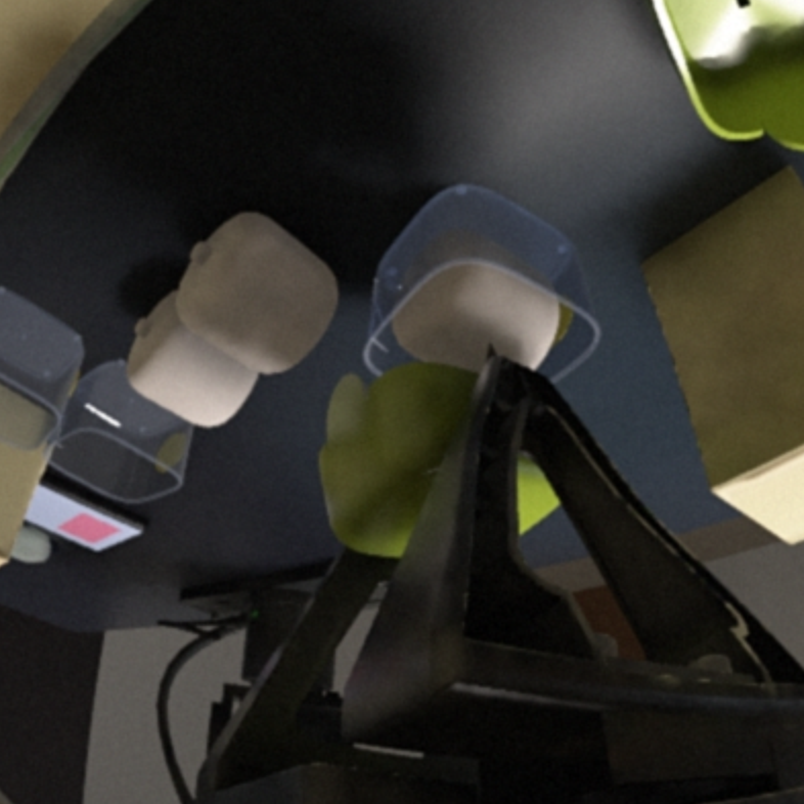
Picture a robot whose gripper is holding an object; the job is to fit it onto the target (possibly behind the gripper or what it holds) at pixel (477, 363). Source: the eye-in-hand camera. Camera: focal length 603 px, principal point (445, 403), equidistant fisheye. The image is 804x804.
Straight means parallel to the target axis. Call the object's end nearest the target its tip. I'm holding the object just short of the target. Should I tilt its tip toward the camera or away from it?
Toward the camera.
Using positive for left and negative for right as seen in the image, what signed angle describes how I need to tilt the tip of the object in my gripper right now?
-12°
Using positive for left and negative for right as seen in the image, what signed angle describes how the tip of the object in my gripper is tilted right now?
12°
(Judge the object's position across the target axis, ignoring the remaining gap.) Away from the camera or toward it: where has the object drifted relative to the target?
Away from it
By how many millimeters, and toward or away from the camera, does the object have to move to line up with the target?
6 mm toward the camera.
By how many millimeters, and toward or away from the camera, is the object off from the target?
6 mm away from the camera.
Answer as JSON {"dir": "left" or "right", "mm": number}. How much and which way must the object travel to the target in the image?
{"dir": "right", "mm": 11}
